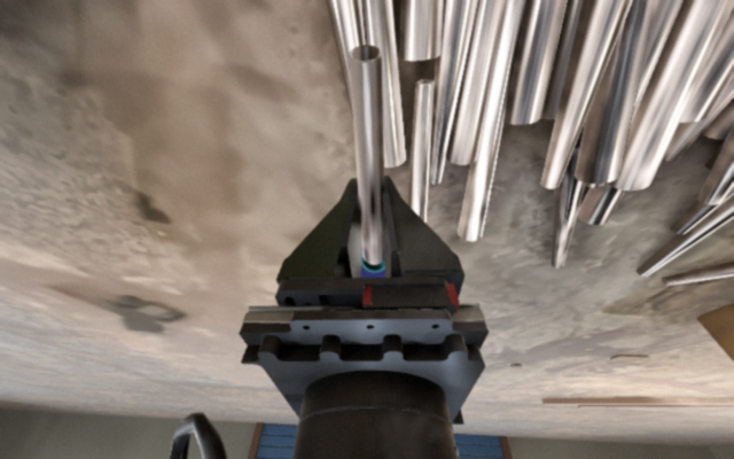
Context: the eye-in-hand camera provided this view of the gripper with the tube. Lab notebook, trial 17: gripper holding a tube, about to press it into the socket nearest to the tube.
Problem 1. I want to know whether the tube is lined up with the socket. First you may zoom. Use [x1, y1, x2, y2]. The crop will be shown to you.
[310, 180, 430, 300]
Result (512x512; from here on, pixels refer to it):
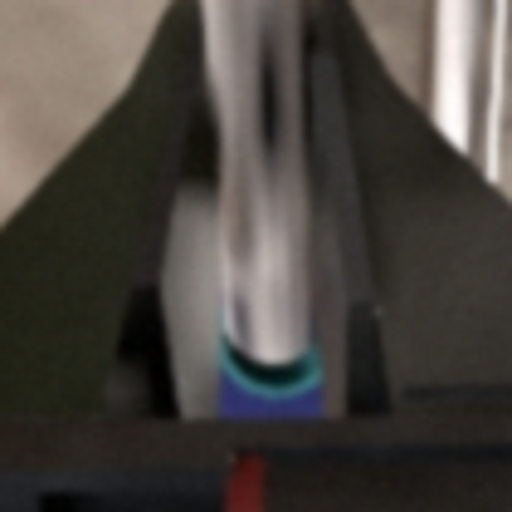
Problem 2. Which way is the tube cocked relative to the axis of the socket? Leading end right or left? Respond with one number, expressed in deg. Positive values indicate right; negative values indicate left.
-6
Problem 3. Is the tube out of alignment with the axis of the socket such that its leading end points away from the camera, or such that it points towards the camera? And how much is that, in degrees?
Towards, 6 degrees
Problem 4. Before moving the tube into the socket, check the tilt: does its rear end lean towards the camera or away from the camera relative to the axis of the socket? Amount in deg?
Away, 6 degrees
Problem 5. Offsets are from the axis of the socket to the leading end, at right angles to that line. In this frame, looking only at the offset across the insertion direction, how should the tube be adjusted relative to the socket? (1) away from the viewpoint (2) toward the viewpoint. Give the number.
2
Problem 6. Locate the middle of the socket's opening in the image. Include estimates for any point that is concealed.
[277, 333]
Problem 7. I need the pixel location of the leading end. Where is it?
[274, 315]
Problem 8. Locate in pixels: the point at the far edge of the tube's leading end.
[260, 271]
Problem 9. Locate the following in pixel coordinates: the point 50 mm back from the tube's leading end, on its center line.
[268, 192]
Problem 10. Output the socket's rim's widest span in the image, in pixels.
108 px
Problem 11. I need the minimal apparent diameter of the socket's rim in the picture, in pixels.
104 px
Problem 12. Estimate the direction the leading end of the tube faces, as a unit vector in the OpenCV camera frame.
[0.04, 0.49, 0.87]
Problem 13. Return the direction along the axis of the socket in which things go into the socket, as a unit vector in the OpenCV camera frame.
[0.11, 0.38, 0.92]
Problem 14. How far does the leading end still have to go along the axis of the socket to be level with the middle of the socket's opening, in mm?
Hard to tell from this far: roughly 0 to 8 mm. A closer look would help.
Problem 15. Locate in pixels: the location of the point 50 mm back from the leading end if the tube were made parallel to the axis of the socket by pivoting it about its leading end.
[247, 226]
